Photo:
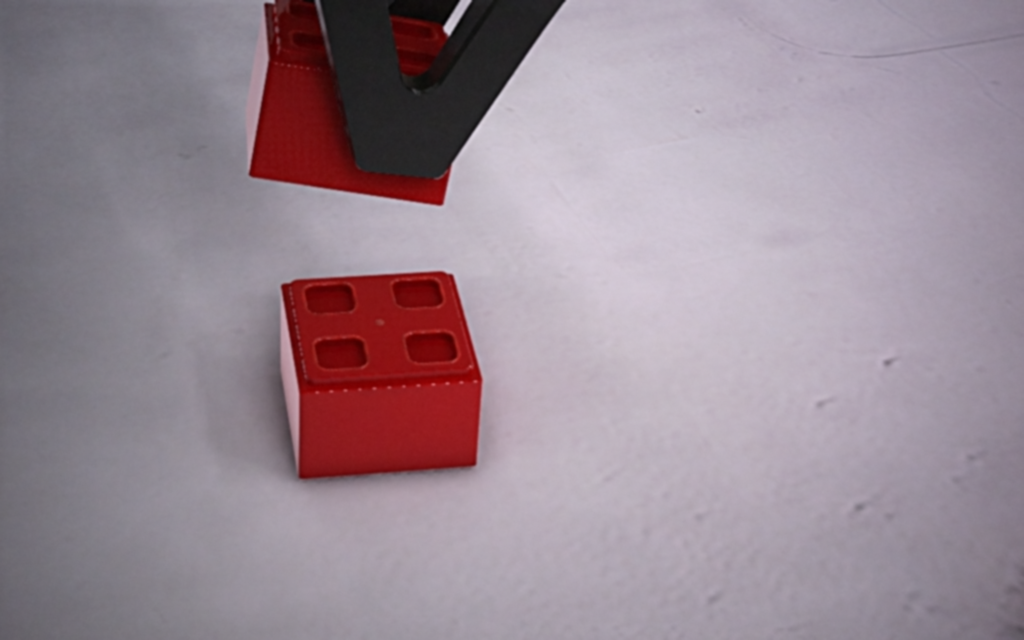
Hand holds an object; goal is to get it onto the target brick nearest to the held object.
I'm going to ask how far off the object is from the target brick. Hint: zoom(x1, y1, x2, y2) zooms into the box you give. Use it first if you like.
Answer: zoom(130, 0, 580, 450)
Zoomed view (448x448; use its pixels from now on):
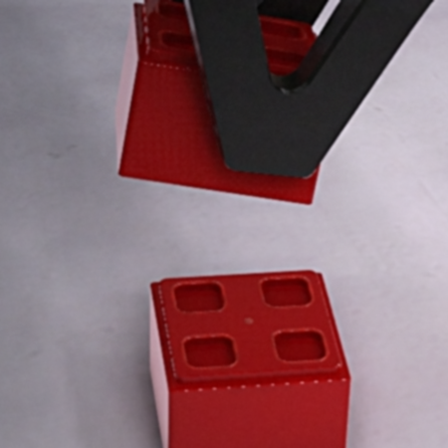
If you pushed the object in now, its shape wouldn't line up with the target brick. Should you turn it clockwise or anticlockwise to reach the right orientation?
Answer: Turn it anticlockwise.
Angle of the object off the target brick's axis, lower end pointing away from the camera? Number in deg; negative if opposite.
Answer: -13
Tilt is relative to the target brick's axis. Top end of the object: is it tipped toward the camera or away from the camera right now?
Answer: away
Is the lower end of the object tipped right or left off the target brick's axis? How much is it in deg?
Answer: Left, 9°
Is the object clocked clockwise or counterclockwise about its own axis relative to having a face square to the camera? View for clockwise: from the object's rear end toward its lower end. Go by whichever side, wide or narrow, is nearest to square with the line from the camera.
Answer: Counterclockwise
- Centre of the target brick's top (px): [248, 320]
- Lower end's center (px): [210, 156]
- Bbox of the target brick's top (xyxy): [157, 267, 344, 377]
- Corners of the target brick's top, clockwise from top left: [157, 276], [316, 267], [344, 366], [175, 377]
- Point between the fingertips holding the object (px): [249, 127]
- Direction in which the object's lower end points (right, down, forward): [-0.21, 0.90, 0.39]
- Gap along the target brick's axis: 33 mm
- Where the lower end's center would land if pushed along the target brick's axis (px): [207, 316]
